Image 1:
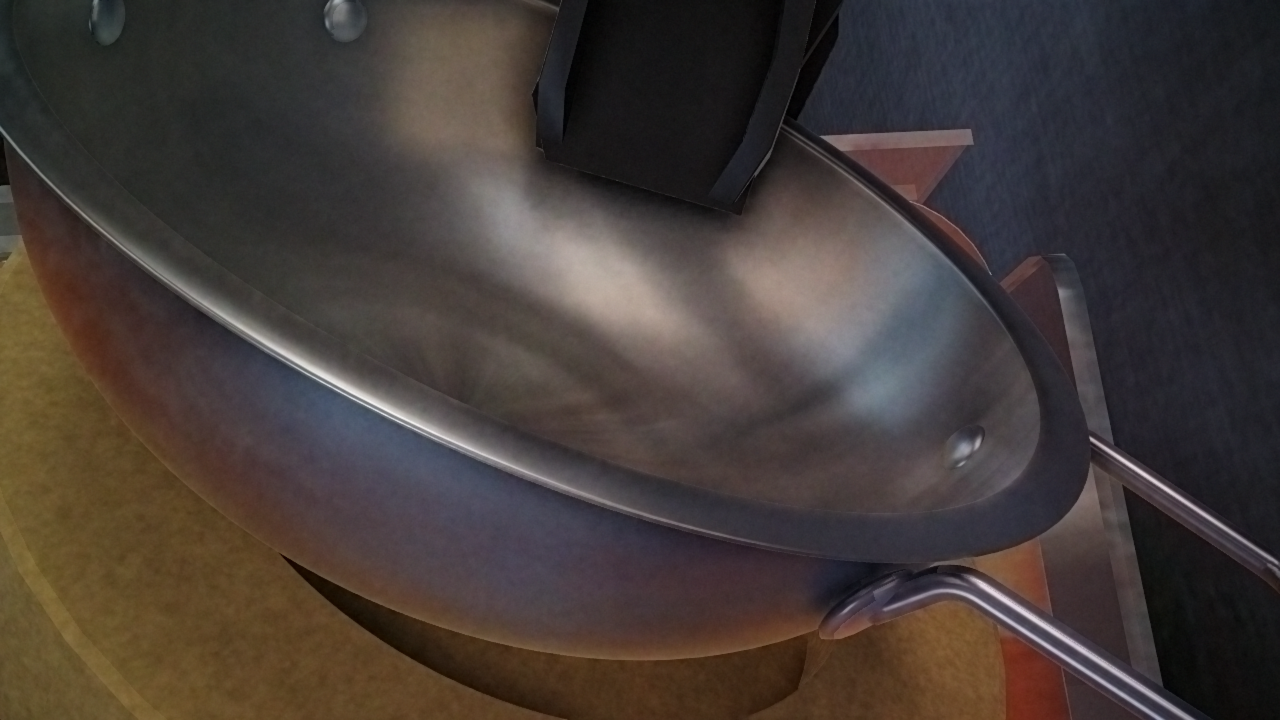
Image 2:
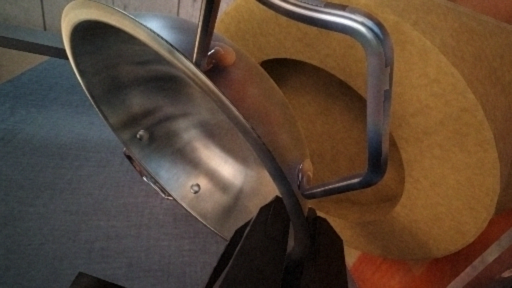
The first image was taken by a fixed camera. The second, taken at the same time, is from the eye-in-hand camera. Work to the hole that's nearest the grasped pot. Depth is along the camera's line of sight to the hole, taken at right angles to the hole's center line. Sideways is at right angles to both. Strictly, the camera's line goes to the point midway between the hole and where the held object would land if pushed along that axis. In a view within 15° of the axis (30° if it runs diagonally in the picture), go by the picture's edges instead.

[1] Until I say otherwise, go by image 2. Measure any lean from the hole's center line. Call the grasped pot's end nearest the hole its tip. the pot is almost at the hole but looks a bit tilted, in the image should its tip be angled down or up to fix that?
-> its tip should be angled down.
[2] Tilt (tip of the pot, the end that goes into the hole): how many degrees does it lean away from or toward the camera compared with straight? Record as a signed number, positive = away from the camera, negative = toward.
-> 2.2°
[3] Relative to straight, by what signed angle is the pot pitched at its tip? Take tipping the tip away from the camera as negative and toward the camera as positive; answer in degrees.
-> -2.2°
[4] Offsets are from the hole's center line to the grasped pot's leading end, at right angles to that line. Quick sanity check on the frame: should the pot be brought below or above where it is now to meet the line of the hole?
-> Below
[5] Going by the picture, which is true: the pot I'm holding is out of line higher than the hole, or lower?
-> higher
